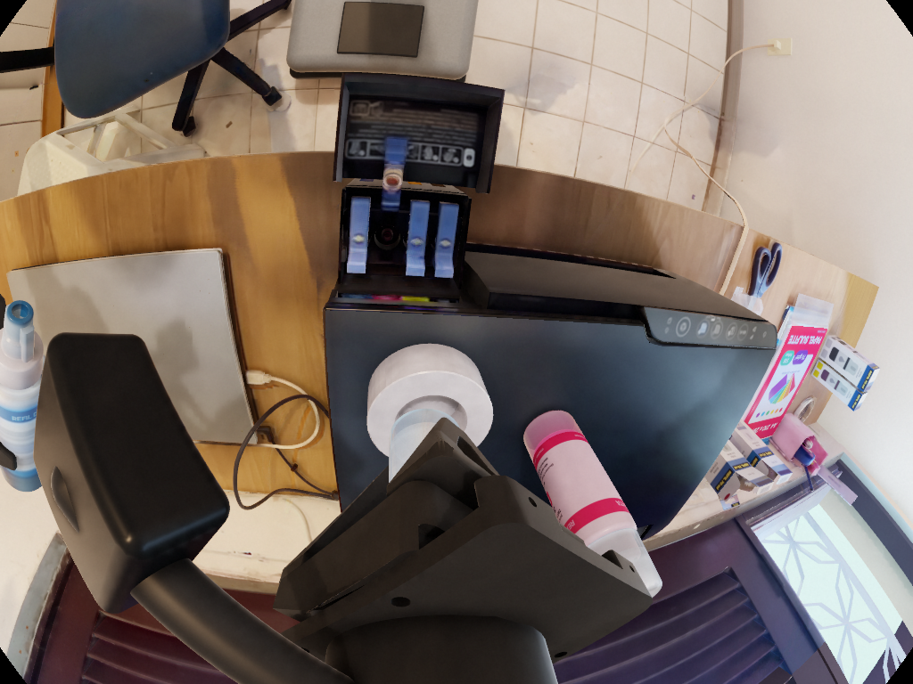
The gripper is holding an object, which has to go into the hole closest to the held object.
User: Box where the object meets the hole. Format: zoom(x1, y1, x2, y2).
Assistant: zoom(330, 320, 500, 490)
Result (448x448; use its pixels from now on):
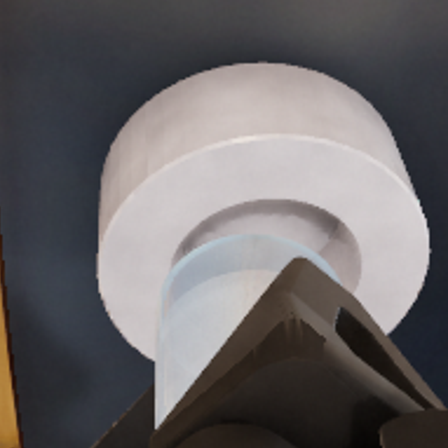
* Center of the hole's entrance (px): [266, 275]
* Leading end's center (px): [251, 314]
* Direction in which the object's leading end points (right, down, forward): [-0.11, -0.34, 0.94]
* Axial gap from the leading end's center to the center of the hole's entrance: 14.6 mm
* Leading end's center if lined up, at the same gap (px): [275, 326]
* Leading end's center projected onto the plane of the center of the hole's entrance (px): [244, 263]
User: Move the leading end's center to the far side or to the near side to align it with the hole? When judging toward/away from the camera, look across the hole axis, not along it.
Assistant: Far side
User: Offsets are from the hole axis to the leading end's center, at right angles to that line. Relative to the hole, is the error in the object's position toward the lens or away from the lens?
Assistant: Toward the lens
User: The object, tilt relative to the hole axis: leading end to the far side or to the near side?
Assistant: Far side
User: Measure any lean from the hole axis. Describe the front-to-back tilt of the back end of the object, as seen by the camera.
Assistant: Leaning toward the camera
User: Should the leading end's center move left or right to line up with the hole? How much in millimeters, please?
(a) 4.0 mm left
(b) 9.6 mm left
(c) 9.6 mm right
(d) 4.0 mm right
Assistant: d
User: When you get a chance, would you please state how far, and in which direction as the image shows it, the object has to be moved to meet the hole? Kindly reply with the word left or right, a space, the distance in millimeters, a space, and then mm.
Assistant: right 4.0 mm
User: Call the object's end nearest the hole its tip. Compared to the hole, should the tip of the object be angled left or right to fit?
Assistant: Left.
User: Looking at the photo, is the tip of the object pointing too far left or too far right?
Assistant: It's pointing too far right.
